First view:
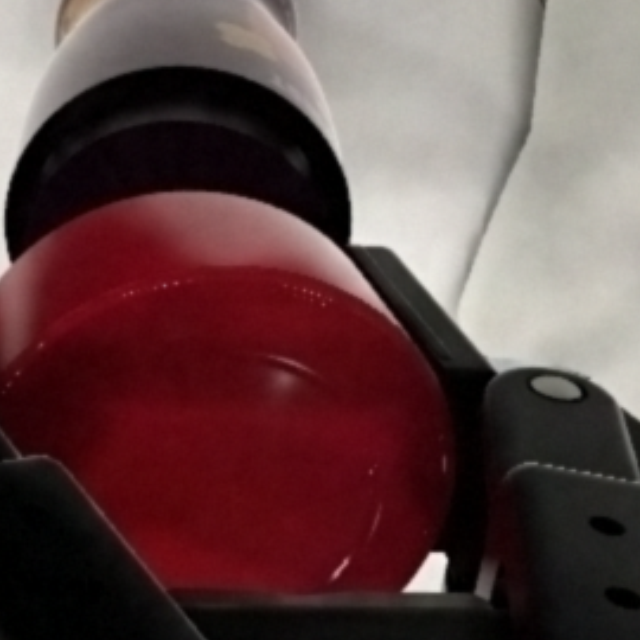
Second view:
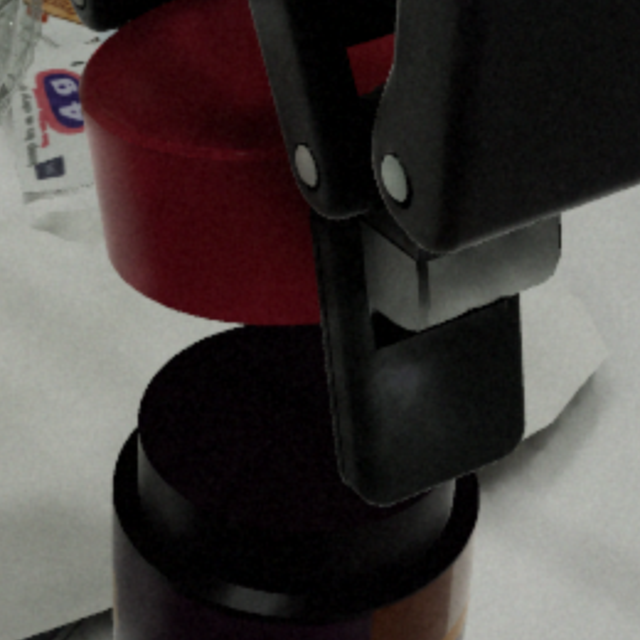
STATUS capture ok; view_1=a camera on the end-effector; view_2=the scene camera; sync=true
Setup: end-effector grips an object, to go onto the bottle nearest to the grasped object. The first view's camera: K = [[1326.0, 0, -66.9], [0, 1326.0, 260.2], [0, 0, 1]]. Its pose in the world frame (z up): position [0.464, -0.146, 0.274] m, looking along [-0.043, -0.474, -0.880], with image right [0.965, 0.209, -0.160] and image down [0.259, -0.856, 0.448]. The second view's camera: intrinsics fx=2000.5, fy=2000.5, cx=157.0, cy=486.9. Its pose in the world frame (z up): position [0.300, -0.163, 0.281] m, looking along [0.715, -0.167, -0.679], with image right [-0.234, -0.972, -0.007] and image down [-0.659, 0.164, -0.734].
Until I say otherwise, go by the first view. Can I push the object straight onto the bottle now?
Not yet. Swing the object's back end 10° left and 3° away from the camera, pivoting on its leading end. Then guide it straight on.

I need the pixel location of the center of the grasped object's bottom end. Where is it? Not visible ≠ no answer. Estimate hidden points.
(171, 392)

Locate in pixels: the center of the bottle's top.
(174, 265)

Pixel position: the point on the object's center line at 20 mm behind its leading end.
(205, 489)

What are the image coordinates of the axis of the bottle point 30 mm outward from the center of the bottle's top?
(174, 381)

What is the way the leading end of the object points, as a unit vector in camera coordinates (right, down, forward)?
[-0.01, -0.40, 0.92]

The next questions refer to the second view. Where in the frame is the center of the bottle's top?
(298, 420)

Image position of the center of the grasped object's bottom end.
(312, 217)

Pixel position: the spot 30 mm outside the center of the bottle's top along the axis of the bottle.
(308, 231)

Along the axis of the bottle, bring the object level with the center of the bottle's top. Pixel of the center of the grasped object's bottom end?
(300, 421)

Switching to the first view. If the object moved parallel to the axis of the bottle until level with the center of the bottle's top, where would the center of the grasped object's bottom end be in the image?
(171, 266)

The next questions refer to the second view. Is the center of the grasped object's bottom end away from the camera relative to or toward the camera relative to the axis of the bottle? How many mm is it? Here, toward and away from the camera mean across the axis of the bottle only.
toward, 0.2 mm
